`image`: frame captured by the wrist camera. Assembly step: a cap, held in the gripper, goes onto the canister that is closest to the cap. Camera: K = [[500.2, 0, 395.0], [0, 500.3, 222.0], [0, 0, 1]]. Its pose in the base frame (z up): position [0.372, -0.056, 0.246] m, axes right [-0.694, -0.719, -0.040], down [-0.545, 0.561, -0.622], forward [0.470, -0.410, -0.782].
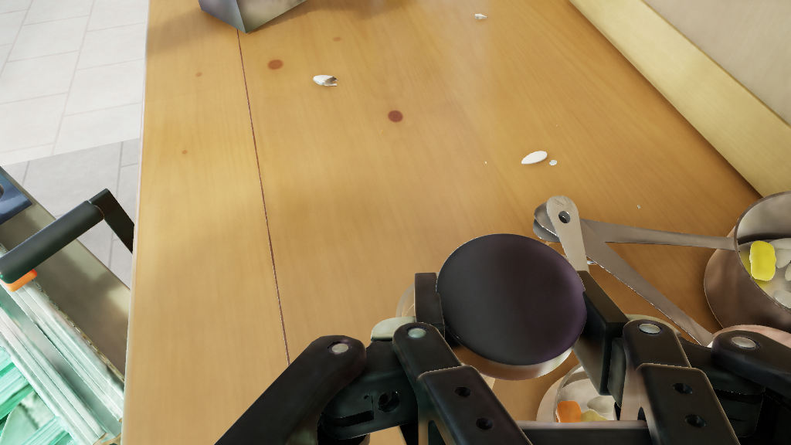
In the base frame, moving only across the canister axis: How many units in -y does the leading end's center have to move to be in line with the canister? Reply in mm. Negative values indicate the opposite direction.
-5.7
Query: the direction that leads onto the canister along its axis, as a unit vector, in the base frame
[0.00, 0.00, -1.00]
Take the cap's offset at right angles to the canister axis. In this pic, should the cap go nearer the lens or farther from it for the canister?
Farther
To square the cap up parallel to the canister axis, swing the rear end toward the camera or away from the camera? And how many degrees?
1° away
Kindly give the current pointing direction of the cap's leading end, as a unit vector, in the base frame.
[0.01, -0.01, -1.00]
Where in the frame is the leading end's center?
(505, 311)
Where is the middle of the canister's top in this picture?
(450, 317)
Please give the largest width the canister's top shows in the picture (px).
110
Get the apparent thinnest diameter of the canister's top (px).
97
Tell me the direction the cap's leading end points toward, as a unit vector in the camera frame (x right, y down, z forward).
[0.04, 0.61, 0.79]
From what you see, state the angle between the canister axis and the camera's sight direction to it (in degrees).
28
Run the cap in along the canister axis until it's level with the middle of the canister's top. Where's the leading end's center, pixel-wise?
(498, 337)
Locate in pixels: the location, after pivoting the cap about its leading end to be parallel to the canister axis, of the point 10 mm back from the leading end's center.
(509, 295)
